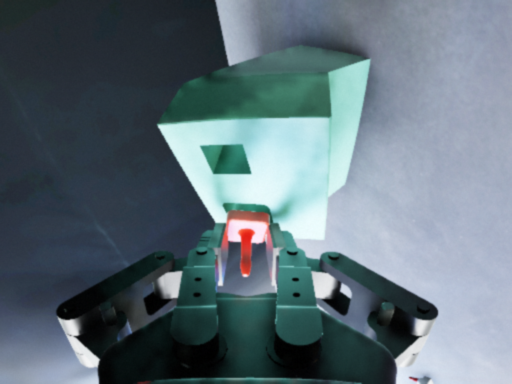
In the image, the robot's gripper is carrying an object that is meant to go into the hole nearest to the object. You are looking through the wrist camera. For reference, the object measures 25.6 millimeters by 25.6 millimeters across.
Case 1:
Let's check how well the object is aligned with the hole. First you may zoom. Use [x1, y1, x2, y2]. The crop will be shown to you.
[180, 180, 310, 310]
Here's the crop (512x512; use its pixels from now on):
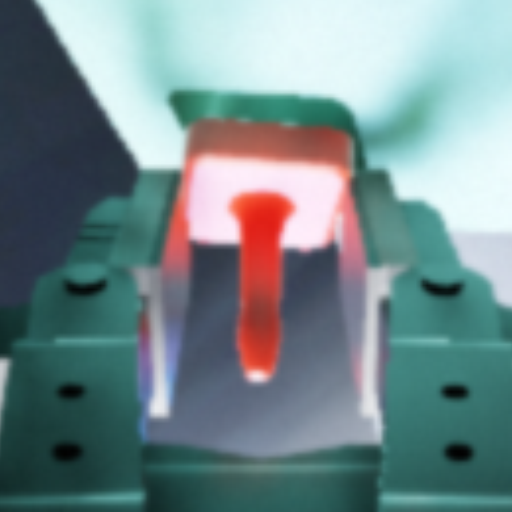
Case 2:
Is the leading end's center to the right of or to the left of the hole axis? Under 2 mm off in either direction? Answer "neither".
neither
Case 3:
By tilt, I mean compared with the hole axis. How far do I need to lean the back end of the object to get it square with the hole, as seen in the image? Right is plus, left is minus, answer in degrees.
-9°
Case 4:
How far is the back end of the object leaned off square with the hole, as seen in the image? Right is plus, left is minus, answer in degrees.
9°
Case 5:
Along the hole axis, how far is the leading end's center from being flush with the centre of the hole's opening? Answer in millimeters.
4 mm
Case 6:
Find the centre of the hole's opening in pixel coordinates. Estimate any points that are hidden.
[272, 142]
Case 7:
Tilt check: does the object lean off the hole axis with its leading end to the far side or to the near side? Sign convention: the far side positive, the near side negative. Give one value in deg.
8
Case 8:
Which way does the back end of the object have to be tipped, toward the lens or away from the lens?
Away from the lens
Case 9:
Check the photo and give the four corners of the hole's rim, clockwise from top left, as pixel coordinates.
[159, 88], [349, 97], [374, 190], [208, 179]
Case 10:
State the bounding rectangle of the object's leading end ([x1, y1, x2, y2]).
[177, 110, 357, 213]
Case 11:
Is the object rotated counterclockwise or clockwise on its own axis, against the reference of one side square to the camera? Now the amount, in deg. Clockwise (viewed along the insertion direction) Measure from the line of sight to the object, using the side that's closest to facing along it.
clockwise, 6°
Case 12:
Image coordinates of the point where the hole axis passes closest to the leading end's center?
[267, 166]
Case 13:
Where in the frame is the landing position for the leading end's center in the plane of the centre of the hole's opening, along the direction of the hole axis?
[267, 142]
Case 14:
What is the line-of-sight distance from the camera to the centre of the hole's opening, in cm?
16.5 cm
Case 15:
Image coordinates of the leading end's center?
[262, 166]
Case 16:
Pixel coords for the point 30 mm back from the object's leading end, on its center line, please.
[259, 337]
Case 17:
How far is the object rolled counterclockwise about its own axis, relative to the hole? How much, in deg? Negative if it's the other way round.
-19
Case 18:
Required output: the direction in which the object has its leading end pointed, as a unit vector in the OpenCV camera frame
[0.00, -0.75, 0.66]
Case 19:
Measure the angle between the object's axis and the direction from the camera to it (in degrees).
56°
